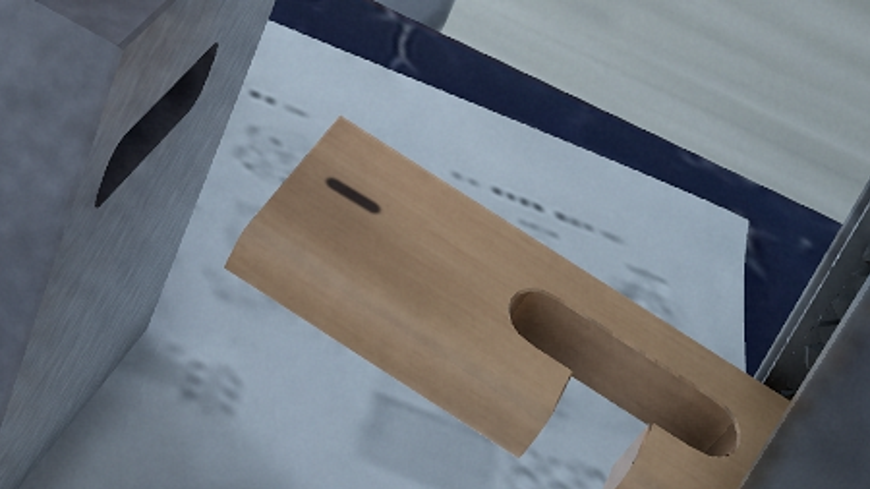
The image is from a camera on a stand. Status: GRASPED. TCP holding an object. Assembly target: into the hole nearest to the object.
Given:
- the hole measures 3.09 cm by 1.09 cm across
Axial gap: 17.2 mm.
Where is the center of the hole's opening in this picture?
[159, 122]

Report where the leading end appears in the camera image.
[283, 189]

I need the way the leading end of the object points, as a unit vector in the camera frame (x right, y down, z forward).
[-0.84, -0.54, 0.07]

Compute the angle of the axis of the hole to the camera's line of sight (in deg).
78 degrees

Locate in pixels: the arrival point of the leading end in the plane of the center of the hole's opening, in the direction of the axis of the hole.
[159, 120]

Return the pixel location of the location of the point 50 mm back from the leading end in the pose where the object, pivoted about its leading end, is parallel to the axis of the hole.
[656, 394]

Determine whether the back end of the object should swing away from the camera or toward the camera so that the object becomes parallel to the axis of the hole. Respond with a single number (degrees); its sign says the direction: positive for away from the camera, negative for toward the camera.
-1

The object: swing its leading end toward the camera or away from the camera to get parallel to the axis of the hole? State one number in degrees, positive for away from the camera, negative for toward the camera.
1

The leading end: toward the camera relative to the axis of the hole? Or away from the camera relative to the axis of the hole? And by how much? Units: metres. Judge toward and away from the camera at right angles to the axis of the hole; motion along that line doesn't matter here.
0.0000 m

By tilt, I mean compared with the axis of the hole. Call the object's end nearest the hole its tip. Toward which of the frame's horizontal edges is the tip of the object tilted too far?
Toward the top edge

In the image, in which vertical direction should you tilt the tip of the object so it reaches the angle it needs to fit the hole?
Down
